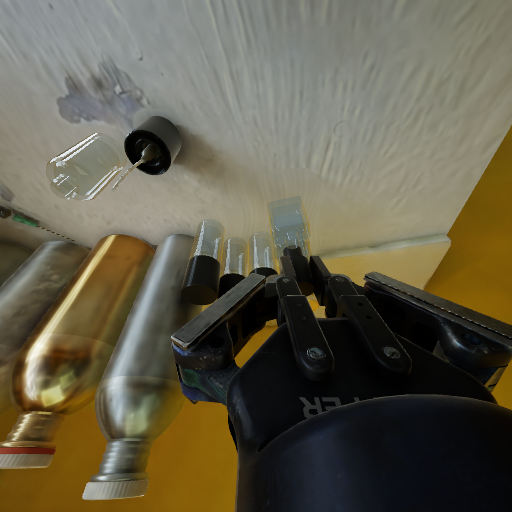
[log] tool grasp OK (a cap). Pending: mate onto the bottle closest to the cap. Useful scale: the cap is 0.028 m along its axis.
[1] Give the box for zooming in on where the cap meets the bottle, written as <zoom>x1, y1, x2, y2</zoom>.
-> <zoom>260, 230, 360, 330</zoom>
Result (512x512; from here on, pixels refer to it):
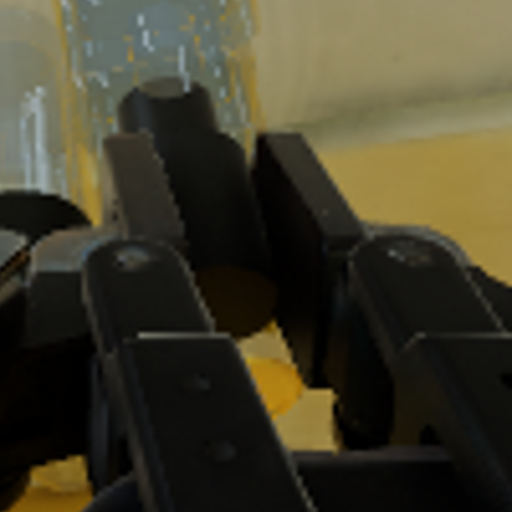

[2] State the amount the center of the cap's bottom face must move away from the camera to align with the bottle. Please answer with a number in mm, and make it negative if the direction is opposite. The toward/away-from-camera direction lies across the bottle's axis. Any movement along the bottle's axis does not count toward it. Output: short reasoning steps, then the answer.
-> Leading end at [188, 171], bottle at [169, 72]
Gap along the axis ≈ 21.8 mm
Pushed straight on, it lands at [168, 79]
Its miss has a component of 7.2 px further from the camera
Scale that way ≈ 4.14 px/mm
Offset = 7.2 / 4.14 = 1.7 mm
So: -1.7

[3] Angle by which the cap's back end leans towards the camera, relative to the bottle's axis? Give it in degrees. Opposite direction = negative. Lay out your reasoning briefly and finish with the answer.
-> If it were straight, the cap would be seen about 49° from end-on
It's seen about 47° from end-on
Its back end leans 49 - 47 = 2° nearer to the camera, so its leading end points further from the camera
So: 2
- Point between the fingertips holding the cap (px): [197, 189]
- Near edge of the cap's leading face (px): [179, 130]
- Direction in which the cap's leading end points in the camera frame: [-0.01, -0.69, 0.72]
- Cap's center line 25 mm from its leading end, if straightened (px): [215, 299]
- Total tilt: 2°
